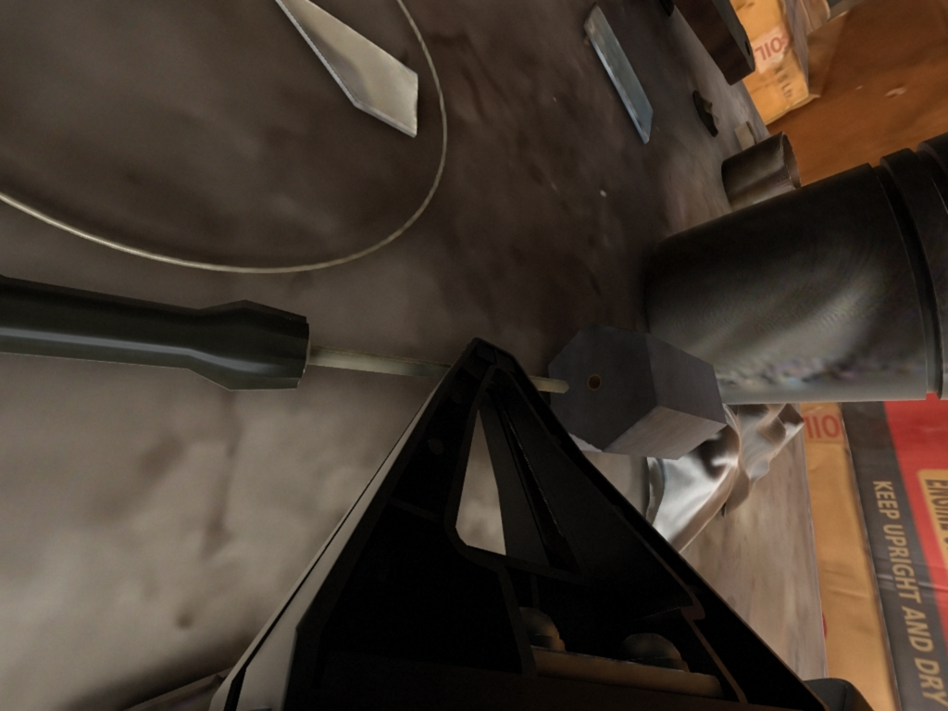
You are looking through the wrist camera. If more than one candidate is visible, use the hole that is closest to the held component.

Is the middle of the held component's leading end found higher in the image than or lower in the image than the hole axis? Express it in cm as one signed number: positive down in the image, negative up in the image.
0.39
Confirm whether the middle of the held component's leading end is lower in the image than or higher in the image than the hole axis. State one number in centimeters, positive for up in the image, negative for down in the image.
-0.39
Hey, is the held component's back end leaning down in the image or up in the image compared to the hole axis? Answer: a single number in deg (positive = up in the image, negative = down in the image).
-5
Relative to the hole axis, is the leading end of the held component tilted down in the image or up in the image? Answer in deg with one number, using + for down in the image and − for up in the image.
-5
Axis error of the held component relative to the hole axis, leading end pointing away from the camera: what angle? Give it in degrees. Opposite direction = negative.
1
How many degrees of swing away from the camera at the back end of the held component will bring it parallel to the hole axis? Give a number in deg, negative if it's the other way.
1
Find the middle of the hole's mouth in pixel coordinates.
(594, 382)
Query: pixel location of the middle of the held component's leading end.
(569, 387)
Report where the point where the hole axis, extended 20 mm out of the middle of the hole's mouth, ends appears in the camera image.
(555, 371)
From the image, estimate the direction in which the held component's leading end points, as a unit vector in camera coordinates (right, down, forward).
[0.80, 0.14, 0.58]
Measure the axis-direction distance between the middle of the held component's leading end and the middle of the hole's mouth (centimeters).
1.26
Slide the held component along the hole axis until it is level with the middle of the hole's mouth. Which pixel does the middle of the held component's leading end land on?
(592, 393)
